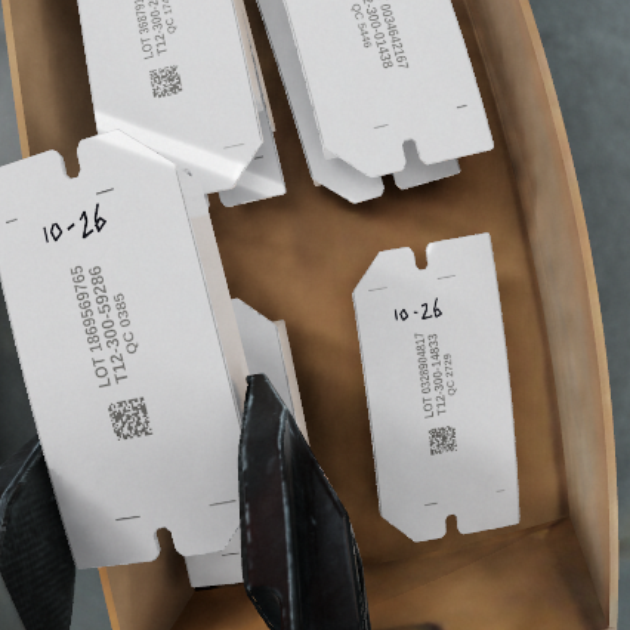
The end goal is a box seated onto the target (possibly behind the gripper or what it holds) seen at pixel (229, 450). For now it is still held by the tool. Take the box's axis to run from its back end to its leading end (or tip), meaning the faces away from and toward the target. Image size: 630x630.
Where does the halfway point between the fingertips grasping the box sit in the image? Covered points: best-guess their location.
(151, 403)
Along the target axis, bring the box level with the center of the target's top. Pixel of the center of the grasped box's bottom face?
(188, 325)
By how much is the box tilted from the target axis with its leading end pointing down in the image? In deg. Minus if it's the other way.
0
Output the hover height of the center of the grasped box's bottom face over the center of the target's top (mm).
39
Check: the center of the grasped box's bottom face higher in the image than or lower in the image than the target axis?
higher
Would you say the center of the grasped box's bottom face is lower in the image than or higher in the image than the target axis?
higher
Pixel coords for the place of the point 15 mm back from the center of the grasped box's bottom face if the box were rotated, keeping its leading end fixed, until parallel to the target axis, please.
(130, 349)
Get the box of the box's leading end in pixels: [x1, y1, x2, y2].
[54, 182, 252, 485]
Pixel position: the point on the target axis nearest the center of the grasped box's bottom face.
(202, 494)
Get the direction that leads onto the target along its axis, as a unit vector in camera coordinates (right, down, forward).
[0.25, 0.04, 0.97]
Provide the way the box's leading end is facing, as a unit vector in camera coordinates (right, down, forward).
[0.24, 0.05, 0.97]
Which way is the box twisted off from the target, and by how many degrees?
Counterclockwise, 2°
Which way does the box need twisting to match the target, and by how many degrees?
Clockwise, 2°
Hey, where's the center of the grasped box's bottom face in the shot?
(150, 341)
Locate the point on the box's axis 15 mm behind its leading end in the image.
(131, 349)
